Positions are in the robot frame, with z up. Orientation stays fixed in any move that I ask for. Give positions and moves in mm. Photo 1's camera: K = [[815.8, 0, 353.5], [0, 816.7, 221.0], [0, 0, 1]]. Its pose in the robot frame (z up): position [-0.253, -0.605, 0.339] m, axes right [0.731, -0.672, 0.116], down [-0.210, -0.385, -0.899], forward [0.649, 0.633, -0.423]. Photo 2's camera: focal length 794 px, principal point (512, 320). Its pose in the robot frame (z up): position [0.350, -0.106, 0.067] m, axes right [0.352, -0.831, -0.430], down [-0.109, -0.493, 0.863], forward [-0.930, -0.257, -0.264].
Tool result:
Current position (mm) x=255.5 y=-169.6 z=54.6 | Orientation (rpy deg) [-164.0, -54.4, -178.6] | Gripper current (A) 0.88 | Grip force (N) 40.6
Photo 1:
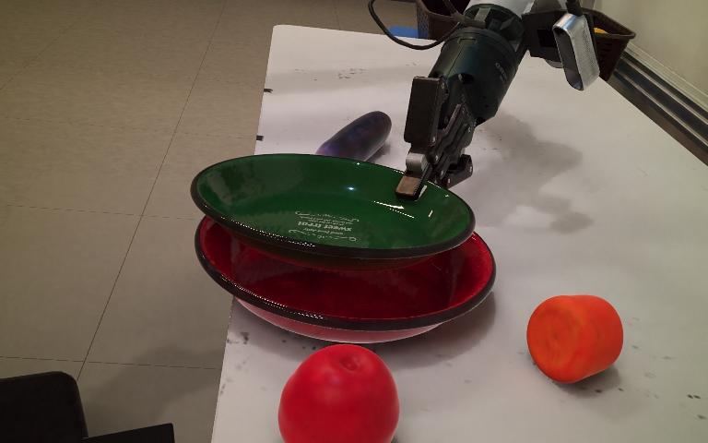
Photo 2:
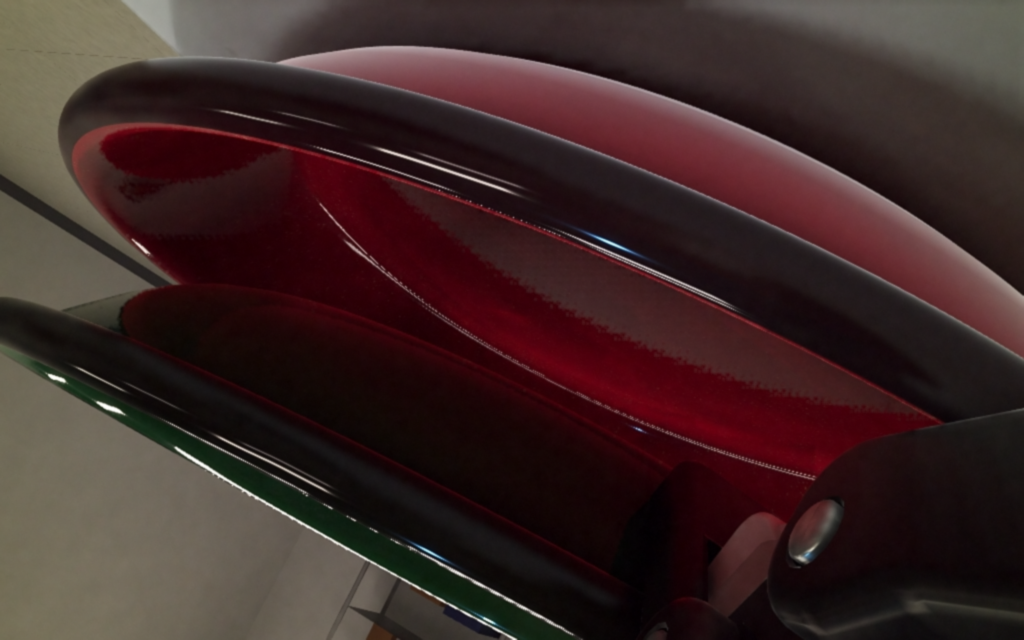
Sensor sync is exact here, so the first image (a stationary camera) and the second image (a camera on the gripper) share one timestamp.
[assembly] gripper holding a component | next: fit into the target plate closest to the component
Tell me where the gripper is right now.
x=255.5 y=-169.6 z=54.6
